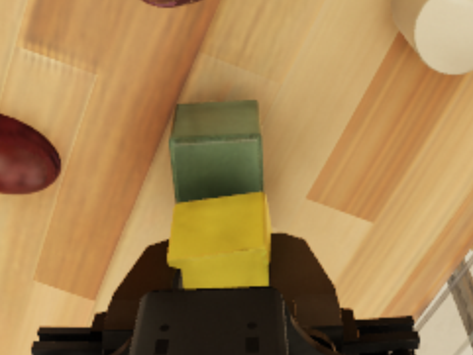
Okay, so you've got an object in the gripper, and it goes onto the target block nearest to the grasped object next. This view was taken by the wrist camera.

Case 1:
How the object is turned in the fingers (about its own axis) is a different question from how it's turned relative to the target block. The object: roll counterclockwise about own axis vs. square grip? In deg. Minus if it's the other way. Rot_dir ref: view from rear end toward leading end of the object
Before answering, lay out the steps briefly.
Across its leading end, its midline runs from (183,238) to (271,226)
Square in the fingers, that would run from (182,234) to (272,230)
So it's rolled about 7° counterclockwise
Final answer: 7
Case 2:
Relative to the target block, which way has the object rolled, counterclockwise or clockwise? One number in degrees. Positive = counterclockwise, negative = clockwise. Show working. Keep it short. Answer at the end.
Across its leading end, its midline runs from (183,238) to (271,226)
Matched to the target block, that would run from (182,234) to (272,230)
So it's rolled about 7° counterclockwise
Final answer: 7
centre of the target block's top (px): (220,218)
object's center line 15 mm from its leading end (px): (226,262)
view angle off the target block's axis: 35 degrees
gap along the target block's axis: 8.3 mm
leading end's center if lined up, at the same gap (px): (220,233)
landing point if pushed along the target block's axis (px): (227,218)
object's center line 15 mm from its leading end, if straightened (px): (226,261)
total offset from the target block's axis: 2.2 mm
